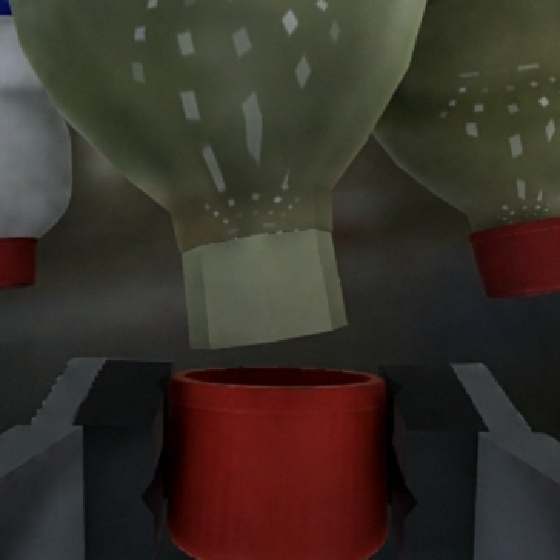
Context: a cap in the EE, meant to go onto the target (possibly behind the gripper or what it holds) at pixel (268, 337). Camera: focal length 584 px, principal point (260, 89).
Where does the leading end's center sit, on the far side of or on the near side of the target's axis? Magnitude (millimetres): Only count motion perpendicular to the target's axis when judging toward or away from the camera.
Can't tell exactly from this view: probably between 16.0 mm to the near side and 2.0 mm to the far side. A closer look or another angle would help.

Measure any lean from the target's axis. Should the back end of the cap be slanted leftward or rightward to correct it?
It should be slanted rightward.

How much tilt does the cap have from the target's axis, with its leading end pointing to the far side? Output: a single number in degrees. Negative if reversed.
1.1

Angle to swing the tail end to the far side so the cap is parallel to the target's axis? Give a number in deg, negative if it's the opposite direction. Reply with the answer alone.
1.1

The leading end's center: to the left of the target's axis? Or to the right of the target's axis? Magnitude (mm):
right, 0.5 mm
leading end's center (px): (277, 375)
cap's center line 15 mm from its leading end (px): (276, 498)
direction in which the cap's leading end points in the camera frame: [0.01, -0.93, 0.36]
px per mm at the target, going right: 6.2
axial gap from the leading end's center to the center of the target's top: 4.8 mm
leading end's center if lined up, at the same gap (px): (273, 369)
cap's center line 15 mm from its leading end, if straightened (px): (293, 497)
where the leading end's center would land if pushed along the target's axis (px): (272, 339)
